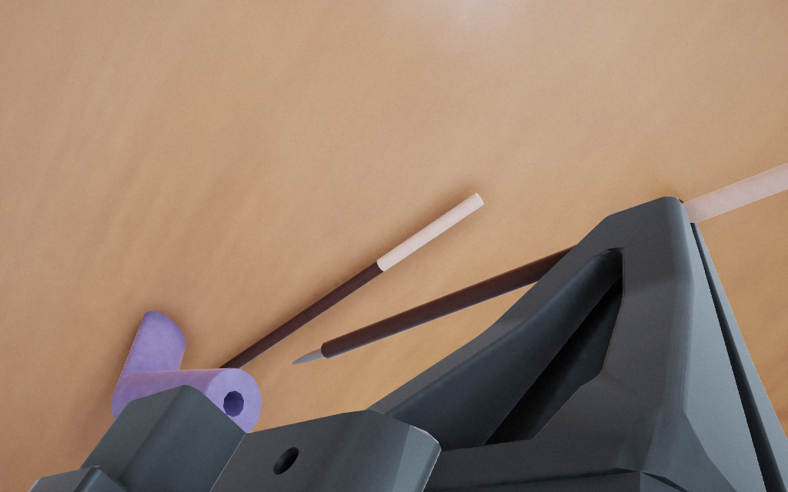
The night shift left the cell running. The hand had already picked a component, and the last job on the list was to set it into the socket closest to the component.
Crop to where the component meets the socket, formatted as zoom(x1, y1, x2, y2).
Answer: zoom(180, 300, 360, 480)
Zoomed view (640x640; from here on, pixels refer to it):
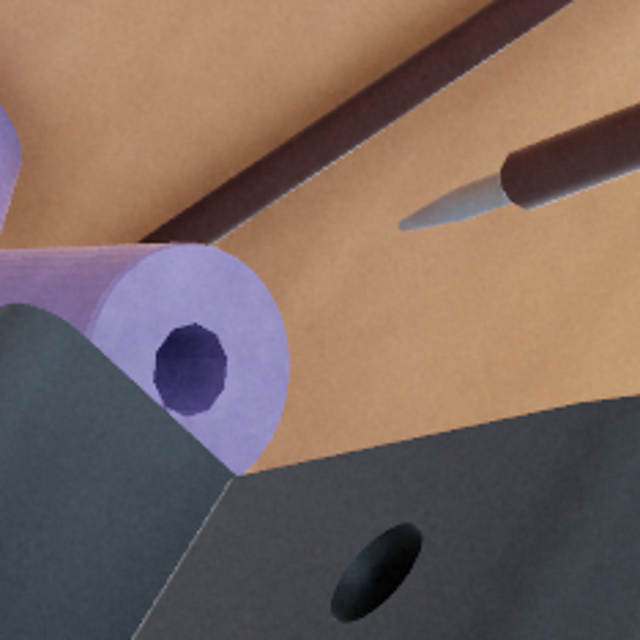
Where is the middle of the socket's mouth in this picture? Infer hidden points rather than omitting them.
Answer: [190, 369]
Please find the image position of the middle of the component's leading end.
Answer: [397, 228]
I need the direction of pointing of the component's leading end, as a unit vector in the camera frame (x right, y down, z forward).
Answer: [-0.73, 0.33, 0.59]
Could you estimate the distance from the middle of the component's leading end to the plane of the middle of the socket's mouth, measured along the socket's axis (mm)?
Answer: 17.6 mm
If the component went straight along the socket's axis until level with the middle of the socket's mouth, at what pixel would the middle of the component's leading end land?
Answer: [232, 235]
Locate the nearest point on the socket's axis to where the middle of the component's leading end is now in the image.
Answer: [356, 370]
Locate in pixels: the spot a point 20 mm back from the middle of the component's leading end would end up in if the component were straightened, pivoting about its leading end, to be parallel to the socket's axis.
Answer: [609, 219]
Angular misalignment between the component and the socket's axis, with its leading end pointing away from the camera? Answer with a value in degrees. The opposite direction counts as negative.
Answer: -3
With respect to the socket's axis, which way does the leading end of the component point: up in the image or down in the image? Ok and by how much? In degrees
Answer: Down, 13°
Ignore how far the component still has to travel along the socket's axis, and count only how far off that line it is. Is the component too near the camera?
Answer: No
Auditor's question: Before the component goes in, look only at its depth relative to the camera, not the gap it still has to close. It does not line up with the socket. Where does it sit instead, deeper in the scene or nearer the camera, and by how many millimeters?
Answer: Deeper in the scene, 3.5 mm
